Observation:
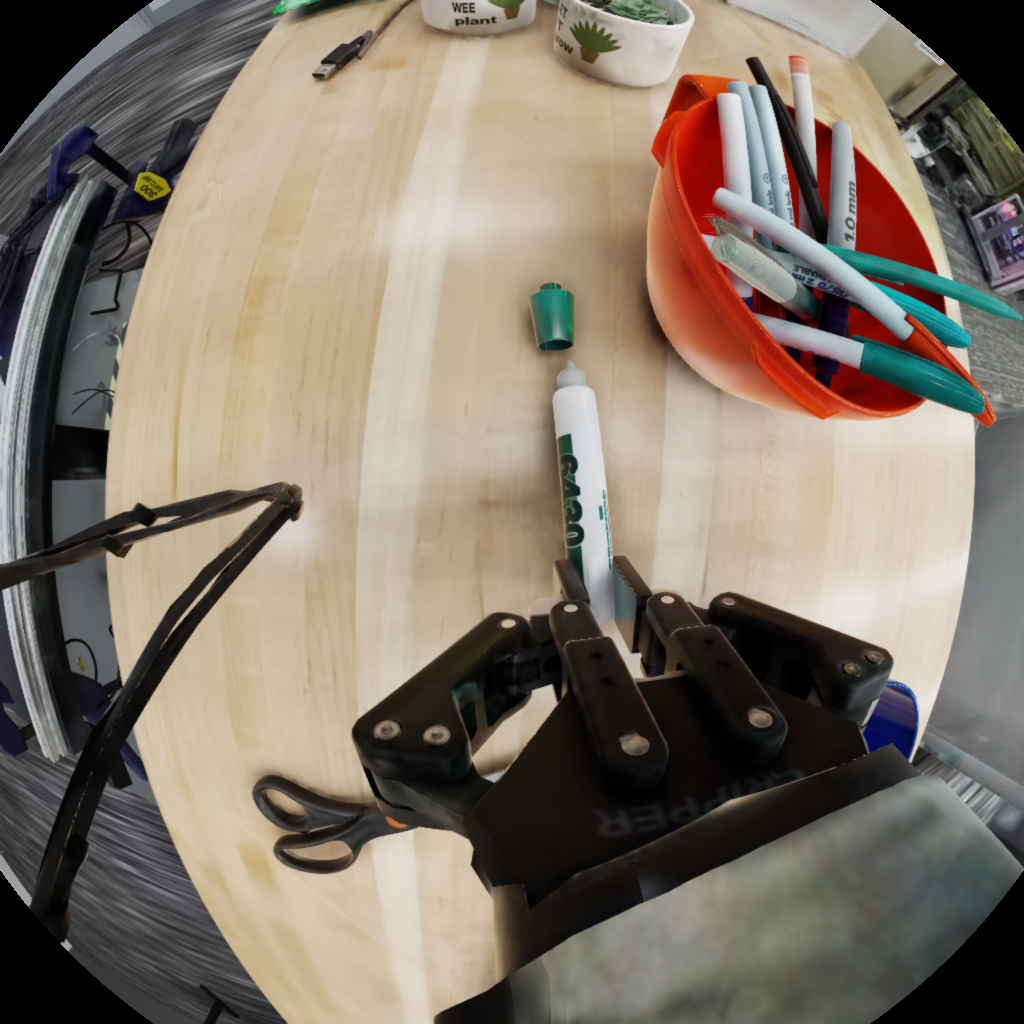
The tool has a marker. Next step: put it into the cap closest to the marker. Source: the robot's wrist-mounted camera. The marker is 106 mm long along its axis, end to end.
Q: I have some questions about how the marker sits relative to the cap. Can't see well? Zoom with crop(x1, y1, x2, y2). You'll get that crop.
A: crop(480, 310, 640, 470)
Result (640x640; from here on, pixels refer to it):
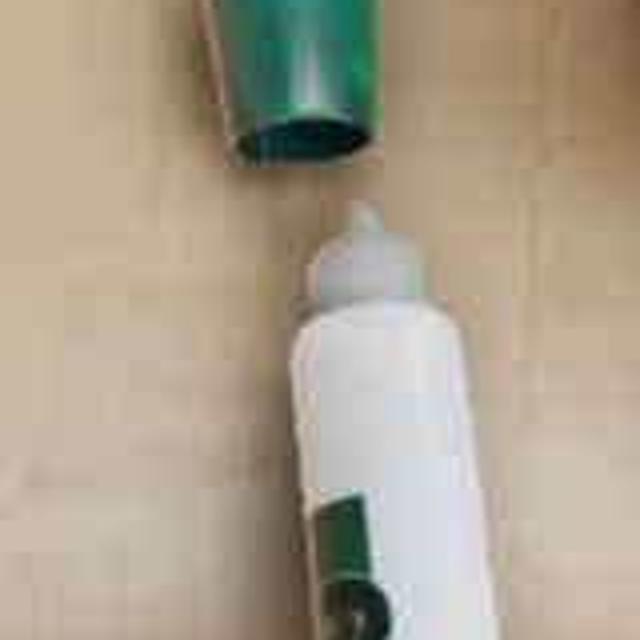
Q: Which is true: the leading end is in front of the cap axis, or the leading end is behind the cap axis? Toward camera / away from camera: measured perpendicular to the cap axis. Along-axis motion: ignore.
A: behind
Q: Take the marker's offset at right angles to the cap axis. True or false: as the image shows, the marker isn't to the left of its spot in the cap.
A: True
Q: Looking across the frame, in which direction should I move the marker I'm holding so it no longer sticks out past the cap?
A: To the left.
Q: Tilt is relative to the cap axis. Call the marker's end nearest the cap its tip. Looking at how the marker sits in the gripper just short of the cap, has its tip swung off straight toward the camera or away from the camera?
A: Its tip has swung 10° away from the camera.
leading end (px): (356, 202)
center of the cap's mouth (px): (303, 141)
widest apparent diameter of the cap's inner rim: 136 px
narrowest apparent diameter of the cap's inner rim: 42 px
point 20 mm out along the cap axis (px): (318, 326)
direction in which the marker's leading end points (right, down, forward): [-0.07, -0.99, 0.12]
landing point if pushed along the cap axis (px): (351, 149)
